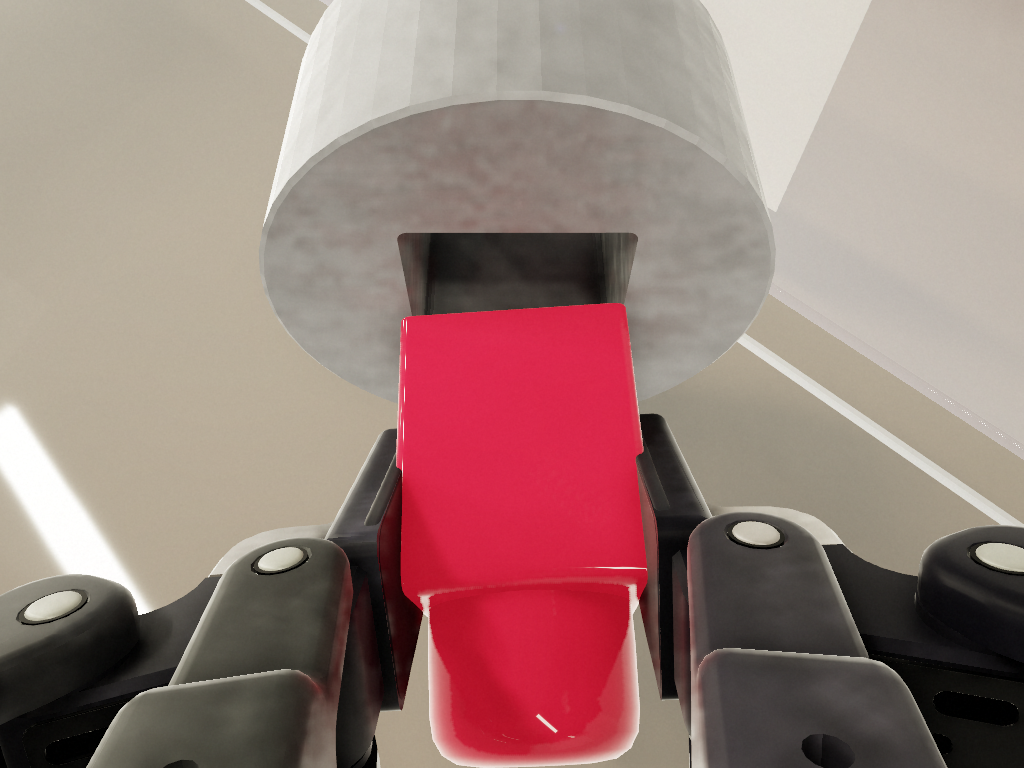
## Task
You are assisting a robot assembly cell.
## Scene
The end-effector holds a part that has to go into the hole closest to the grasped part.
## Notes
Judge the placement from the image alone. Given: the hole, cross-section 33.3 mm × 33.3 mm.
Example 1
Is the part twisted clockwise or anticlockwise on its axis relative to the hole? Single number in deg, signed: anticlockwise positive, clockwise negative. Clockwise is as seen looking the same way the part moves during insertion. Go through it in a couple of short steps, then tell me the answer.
Across its leading end, its midline runs from (419, 367) to (618, 355)
Matched to the hole, that would run from (418, 364) to (618, 358)
So it's rolled about 4° anticlockwise
Answer: 4

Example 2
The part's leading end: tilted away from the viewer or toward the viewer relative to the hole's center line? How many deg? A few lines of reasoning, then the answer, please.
Leading end at (518, 361)
50 mm back along its center line: (534, 704)
If it were straight, that would be at (521, 701)
The difference has a component of 5.0 px away from the viewer
At about 1.14 px/mm, that's 5.0 / 1.14 = 4.4 mm
Its back end leans asin(4.4 / 50) = 5° that way, so its leading end points toward the viewer
Answer: Toward, 5°

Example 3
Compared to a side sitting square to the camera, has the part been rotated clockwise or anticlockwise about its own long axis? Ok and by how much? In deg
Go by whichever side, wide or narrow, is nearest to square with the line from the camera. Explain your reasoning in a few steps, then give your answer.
Across its leading end, its midline runs from (419, 367) to (618, 355)
Square to the camera, that would run from (418, 366) to (618, 356)
So it's rolled about 2° anticlockwise
Answer: Anticlockwise, 2°

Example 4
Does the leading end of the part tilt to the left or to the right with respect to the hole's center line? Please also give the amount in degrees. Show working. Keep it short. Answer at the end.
Leading end at (518, 361)
50 mm back along its center line: (534, 704)
If it were straight, that would be at (521, 701)
The difference has a component of 13.2 px to the right
At about 7.93 px/mm, that's 13.2 / 7.93 = 1.7 mm
Its back end leans asin(1.7 / 50) = 2° that way, so its leading end points to the left
Answer: Left, 2°

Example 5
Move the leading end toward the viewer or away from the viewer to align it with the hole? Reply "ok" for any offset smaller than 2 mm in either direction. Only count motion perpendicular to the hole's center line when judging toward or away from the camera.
Toward

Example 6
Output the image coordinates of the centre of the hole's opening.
(516, 307)

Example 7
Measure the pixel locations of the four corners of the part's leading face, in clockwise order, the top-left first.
(399, 315), (626, 300), (612, 397), (435, 408)

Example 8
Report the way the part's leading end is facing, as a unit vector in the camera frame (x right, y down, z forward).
[-0.04, -0.90, 0.44]

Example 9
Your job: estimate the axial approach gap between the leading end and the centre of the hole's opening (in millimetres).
6.1 mm

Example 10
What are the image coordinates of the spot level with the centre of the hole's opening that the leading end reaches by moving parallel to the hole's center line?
(518, 330)

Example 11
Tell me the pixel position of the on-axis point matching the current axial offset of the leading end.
(517, 339)
